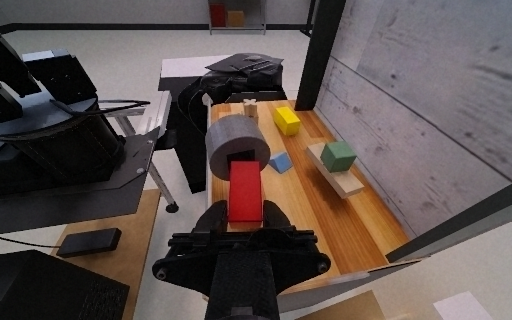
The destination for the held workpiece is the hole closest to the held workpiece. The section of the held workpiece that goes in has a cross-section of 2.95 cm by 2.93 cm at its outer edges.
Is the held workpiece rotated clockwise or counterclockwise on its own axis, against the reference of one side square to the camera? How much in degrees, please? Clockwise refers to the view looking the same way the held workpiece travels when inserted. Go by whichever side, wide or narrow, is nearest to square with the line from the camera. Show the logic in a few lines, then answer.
Across its leading end, its midline runs from [231, 167] to [259, 167]
Square to the camera, that would run from [231, 167] to [259, 167]
So it's rolled about 0°
=> 0°
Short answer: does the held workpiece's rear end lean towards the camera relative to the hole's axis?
no
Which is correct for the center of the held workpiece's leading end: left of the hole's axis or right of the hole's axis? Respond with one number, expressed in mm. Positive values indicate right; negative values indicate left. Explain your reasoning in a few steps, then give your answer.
Leading end at [245, 167], hole at [241, 161]
Gap along the axis ≈ 6.9 mm
Pushed straight in, it lands at [244, 163]
Its miss has a component of 1.8 px right
Scale that way ≈ 0.91 px/mm
Offset = 1.8 / 0.91 = 2.0 mm
=> 2.0
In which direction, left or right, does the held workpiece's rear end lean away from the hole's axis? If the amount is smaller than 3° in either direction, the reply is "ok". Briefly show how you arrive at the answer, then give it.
Leading end at [245, 167]
50 mm back along its center line: [245, 214]
If it were straight, that would be at [259, 207]
The difference has a component of 16.0 px left
At about 1.1 px/mm, that's 16.0 / 1.1 = 14.5 mm
Its rear end leans asin(14.5 / 50) = 17° that way, so its leading end points right
=> left
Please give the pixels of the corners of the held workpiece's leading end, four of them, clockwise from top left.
[230, 160], [260, 160], [258, 174], [232, 174]
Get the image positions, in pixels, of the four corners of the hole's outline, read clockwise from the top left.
[226, 154], [254, 148], [254, 167], [229, 173]
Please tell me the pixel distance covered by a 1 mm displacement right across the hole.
0.9
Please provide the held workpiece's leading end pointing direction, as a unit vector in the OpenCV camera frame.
[-0.03, -0.85, 0.53]
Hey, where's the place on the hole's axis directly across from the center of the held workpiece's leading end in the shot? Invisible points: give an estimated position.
[243, 166]
